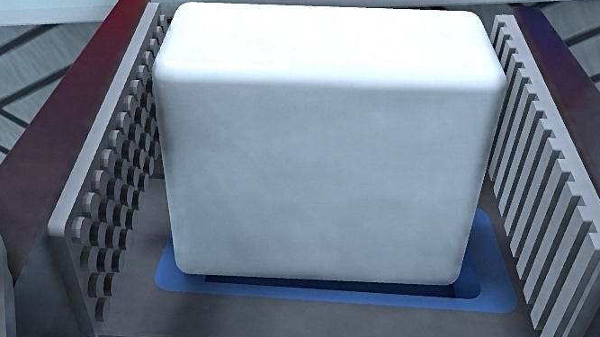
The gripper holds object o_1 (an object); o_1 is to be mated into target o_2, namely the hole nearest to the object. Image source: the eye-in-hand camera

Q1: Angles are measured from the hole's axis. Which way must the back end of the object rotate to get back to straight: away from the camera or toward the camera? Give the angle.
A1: Away from the camera, 6.3°
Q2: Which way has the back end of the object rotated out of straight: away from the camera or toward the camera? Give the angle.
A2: Toward the camera, 6.3°
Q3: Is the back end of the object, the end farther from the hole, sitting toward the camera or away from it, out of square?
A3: Toward the camera
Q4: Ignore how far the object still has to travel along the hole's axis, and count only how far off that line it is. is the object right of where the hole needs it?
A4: no
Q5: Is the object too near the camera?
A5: Yes
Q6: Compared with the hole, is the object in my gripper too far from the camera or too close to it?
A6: It's too close to the camera.
